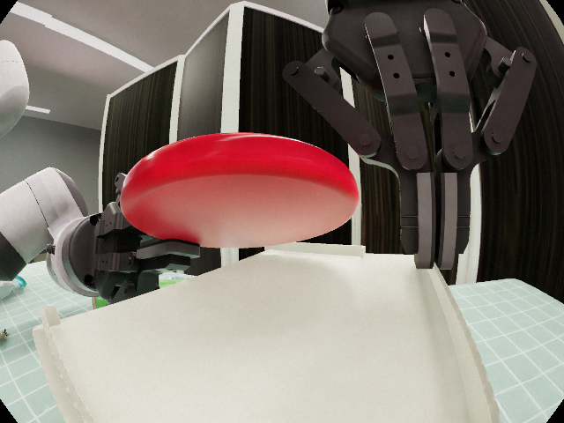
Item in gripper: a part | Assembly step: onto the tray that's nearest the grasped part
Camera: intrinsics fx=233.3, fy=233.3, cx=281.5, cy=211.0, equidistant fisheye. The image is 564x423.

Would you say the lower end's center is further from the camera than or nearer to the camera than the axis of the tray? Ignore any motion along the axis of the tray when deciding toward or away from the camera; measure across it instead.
further

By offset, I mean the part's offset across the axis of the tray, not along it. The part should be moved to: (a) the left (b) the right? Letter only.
b

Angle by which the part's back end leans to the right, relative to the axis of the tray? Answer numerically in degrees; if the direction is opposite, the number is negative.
-1

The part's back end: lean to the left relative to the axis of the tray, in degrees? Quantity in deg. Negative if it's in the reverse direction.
1

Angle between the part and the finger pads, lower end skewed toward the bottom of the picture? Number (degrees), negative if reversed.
90

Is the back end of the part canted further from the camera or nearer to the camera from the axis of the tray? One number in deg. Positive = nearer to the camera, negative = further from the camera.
-22

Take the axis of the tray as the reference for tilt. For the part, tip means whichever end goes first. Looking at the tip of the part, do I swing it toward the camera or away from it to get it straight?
Away

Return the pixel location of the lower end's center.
[240, 227]

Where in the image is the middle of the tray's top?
[298, 296]

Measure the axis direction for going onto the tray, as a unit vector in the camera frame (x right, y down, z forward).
[0.03, 1.00, 0.04]

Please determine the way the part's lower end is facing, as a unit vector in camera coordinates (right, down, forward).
[0.08, 0.94, -0.33]

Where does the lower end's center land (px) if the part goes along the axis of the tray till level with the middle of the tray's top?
[242, 276]
